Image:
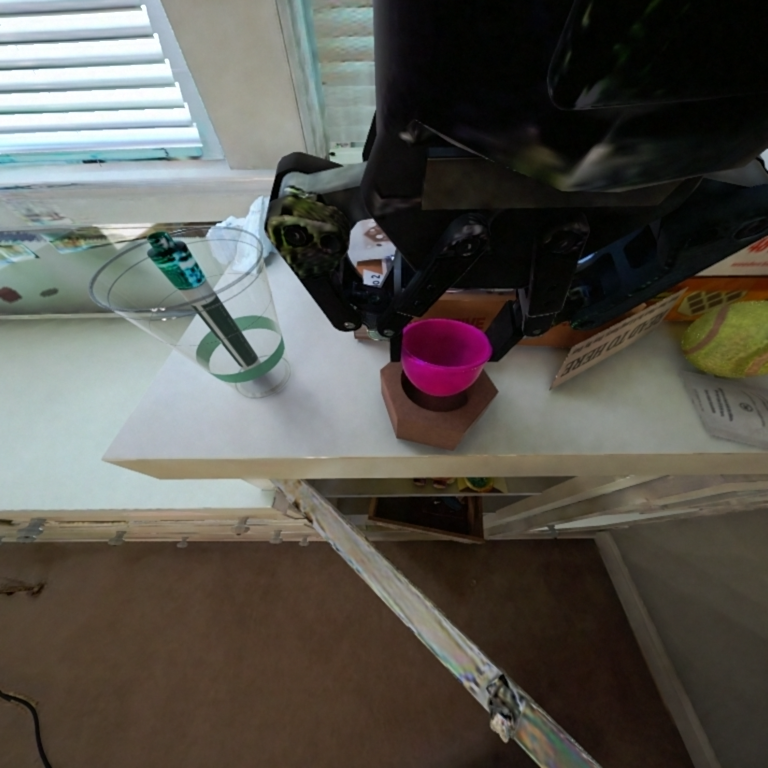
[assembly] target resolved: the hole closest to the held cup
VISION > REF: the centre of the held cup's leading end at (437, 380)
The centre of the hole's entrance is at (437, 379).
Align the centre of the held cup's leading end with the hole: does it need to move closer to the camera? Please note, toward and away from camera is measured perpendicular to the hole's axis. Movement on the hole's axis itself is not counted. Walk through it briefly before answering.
Bottom at (437, 380), hole at (437, 379)
Gap along the axis ≈ 3.5 mm
Pushed straight in, it lands at (436, 383)
Its miss has a component of 3.5 px closer to the camera
Scale that way ≈ 1.05 px/mm
Offset = 3.5 / 1.05 = 3.3 mm
So: no
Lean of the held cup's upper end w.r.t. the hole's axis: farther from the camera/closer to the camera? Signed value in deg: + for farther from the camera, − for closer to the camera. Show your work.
Bottom at (437, 380)
30 mm back along its center line: (443, 346)
If it were straight, that would be at (444, 353)
The difference has a component of 7.0 px farther from the camera
At about 1.12 px/mm, that's 7.0 / 1.12 = 6.2 mm
Its upper end leans asin(6.2 / 30) = 12° that way, so its bottom points closer to the camera
So: 12
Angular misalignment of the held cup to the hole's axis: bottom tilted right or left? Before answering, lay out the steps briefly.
Bottom at (437, 380)
30 mm back along its center line: (443, 346)
If it were straight, that would be at (444, 353)
The difference has a component of 2.7 px left
At about 1.57 px/mm, that's 2.7 / 1.57 = 1.7 mm
Its upper end leans asin(1.7 / 30) = 3° that way, so its bottom points right
So: right
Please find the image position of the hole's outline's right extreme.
(474, 389)
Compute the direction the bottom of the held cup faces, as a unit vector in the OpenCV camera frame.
[0.01, 0.74, 0.67]
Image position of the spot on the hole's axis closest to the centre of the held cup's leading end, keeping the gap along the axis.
(437, 377)
